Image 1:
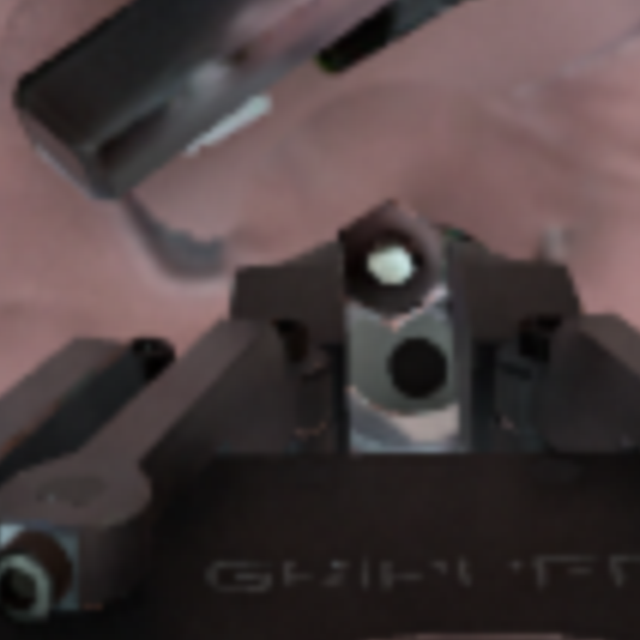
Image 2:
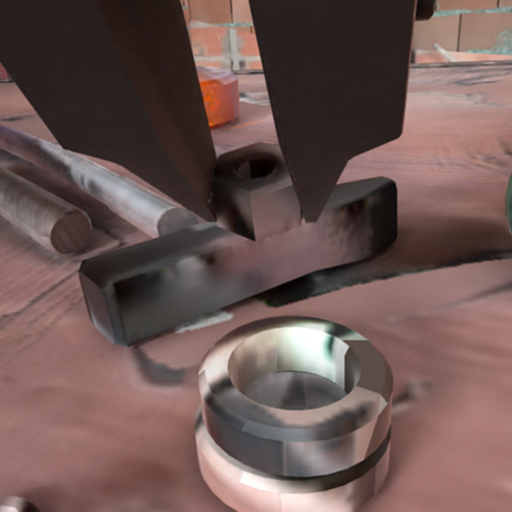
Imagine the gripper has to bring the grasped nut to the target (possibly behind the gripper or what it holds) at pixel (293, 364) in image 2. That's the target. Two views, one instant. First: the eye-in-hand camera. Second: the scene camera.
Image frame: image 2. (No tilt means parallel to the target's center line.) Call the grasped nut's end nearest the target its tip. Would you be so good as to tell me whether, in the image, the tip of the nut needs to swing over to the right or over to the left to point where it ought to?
It needs to swing 2° over to the left.
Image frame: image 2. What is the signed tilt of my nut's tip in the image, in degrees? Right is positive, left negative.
2°
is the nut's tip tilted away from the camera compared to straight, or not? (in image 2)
yes
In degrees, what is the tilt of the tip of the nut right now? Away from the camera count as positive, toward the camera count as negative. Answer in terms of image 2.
+15°
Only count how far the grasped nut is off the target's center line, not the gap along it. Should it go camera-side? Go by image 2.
No.
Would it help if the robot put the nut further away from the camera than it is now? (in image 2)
Yes
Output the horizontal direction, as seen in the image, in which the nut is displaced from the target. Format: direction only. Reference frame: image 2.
left
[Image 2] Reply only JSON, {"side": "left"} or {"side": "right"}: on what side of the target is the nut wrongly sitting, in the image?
{"side": "left"}
